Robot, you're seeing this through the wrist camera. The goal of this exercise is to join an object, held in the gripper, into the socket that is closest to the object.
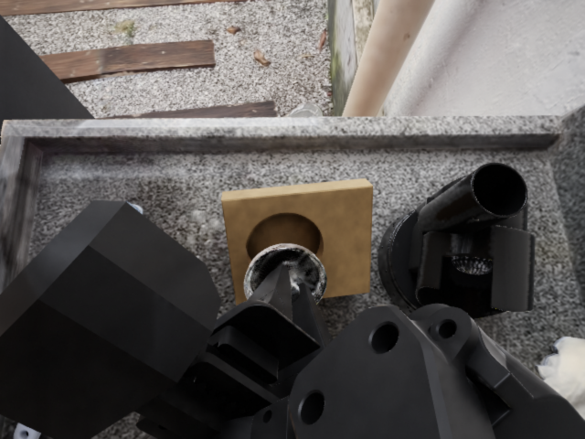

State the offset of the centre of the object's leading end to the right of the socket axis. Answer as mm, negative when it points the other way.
-4

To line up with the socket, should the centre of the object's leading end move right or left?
Right

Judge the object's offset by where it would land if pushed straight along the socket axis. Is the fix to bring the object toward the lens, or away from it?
Toward the lens, 7 mm.

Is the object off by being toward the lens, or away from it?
Away from the lens, 7 mm.

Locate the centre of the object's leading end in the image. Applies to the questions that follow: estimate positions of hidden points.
(284, 277)

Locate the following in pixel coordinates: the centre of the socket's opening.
(285, 249)

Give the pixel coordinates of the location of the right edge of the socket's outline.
(323, 240)

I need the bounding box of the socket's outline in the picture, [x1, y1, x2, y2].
[245, 212, 323, 282]

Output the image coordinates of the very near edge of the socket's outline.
(277, 213)

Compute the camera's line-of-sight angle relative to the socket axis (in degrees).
28

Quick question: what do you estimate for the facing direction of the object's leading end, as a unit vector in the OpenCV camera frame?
[-0.13, -0.39, 0.91]

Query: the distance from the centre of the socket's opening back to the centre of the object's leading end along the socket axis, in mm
19

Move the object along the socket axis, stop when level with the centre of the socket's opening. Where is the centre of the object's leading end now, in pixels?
(281, 260)
